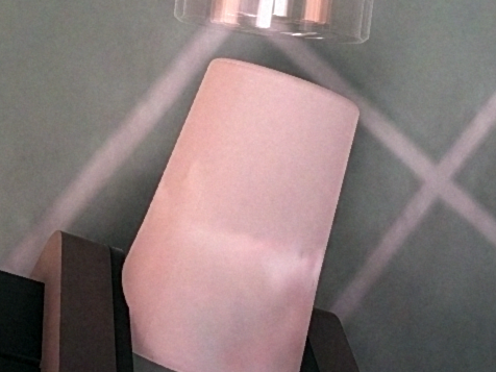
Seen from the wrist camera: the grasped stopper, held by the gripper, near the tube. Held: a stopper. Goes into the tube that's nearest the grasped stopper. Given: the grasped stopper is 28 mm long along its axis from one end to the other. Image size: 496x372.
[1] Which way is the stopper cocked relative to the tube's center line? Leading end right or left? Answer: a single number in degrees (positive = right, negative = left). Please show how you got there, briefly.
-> Leading end at (286, 82)
20 mm back along its center line: (221, 277)
If it were straight, that would be at (262, 276)
The difference has a component of 40.5 px left
At about 10.05 px/mm, that's 40.5 / 10.05 = 4.0 mm
Its rear end leans asin(4.0 / 20) = 12° that way, so its leading end points right
Final answer: 12

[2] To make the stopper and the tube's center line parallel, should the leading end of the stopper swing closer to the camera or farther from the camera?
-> Closer

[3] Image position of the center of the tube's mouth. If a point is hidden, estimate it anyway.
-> (270, 28)

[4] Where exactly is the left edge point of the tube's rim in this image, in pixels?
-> (182, 17)

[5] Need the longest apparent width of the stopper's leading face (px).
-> 158 px

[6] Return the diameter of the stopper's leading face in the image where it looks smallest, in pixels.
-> 18 px

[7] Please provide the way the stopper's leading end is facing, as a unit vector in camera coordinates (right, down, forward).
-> [0.32, -0.93, 0.20]

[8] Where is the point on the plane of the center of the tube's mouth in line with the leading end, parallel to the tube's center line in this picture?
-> (292, 31)

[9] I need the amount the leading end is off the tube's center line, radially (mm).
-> 2.2 mm
